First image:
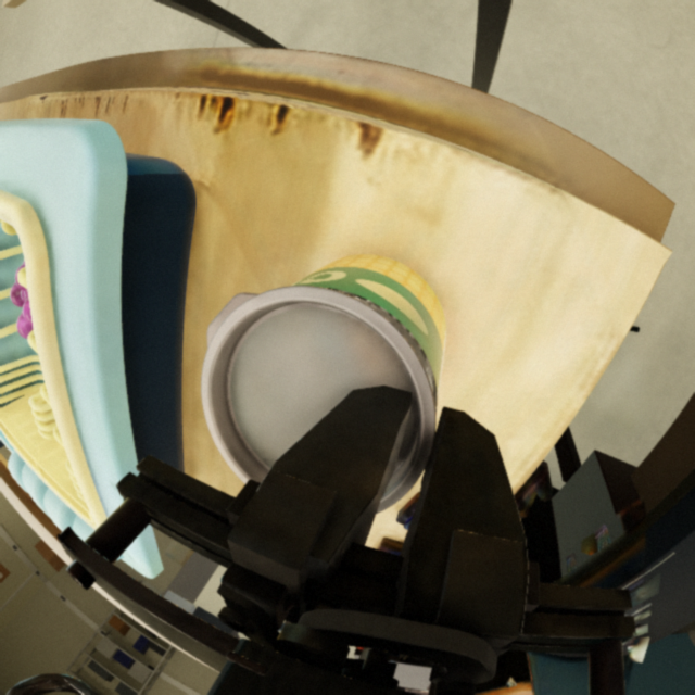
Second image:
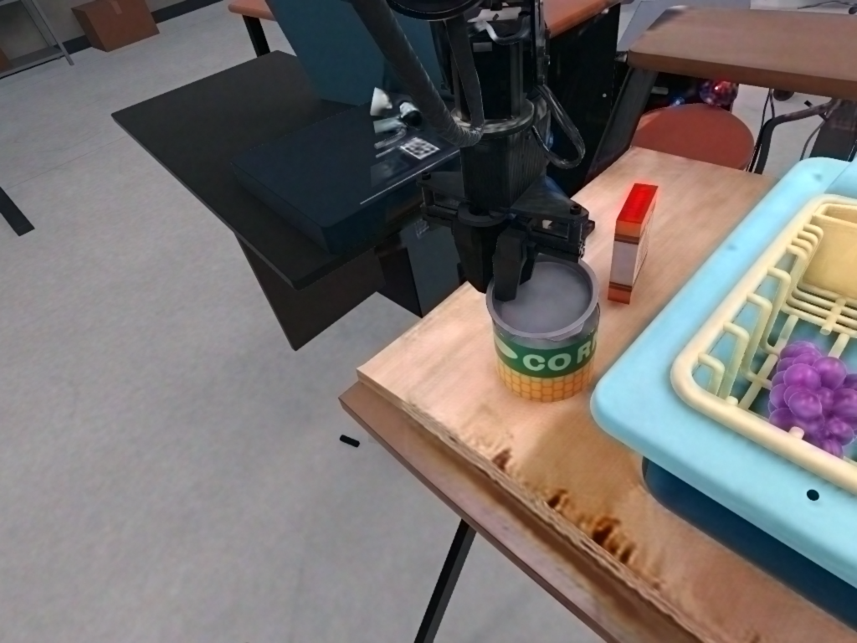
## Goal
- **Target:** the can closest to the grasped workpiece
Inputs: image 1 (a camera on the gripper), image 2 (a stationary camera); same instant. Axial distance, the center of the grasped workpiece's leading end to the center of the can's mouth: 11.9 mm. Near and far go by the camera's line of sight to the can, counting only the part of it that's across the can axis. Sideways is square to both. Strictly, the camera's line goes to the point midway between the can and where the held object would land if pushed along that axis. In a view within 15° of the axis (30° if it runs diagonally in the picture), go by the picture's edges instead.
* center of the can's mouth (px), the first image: (328, 391)
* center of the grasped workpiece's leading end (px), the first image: (316, 406)
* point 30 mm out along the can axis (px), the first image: (285, 454)
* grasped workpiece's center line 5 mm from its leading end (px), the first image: (309, 413)
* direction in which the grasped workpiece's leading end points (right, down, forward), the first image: [0.29, -0.23, 0.93]
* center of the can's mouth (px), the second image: (544, 312)
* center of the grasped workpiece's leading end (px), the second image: (541, 300)
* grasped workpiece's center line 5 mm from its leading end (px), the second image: (541, 295)
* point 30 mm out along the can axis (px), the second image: (544, 274)
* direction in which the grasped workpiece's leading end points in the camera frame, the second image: [0.24, 0.56, 0.79]
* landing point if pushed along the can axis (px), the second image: (541, 314)
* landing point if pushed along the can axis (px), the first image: (331, 385)
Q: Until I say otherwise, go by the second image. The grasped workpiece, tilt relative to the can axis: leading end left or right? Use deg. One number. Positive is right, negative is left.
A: 4
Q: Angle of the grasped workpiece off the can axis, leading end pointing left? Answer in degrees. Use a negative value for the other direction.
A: -4
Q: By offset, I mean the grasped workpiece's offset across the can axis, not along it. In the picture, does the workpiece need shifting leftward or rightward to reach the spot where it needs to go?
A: It needs shifting rightward.
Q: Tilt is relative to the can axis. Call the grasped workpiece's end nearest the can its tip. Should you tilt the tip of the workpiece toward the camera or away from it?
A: toward
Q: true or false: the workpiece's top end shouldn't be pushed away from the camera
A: false
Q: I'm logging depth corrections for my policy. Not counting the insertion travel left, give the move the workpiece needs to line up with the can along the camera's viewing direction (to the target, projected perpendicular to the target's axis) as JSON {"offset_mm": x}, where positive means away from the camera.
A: {"offset_mm": 1.9}
